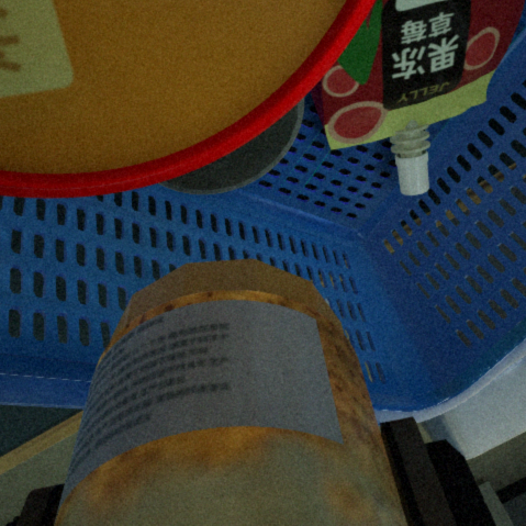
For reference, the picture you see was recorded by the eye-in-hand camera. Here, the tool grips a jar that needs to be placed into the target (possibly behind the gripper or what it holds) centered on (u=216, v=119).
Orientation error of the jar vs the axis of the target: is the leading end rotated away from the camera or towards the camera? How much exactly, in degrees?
away, 15°

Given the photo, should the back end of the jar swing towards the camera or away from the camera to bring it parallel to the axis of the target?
away

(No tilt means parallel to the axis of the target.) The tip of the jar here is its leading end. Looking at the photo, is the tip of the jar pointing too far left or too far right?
It's pointing too far right.

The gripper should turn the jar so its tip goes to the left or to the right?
So the tip goes to the left.

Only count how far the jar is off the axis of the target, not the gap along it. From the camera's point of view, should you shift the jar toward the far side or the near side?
The near side

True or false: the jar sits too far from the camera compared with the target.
True

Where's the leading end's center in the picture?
(229, 354)

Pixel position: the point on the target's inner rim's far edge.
(236, 184)

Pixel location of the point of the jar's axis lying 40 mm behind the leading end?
(232, 481)

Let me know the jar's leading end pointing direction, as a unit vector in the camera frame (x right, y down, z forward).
[-0.09, -0.55, 0.83]

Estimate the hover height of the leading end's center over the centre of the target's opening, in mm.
92.6 mm

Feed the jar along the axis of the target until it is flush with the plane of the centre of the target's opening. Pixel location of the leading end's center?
(169, 161)

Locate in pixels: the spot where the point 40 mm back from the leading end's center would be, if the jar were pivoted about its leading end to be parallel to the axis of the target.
(272, 494)
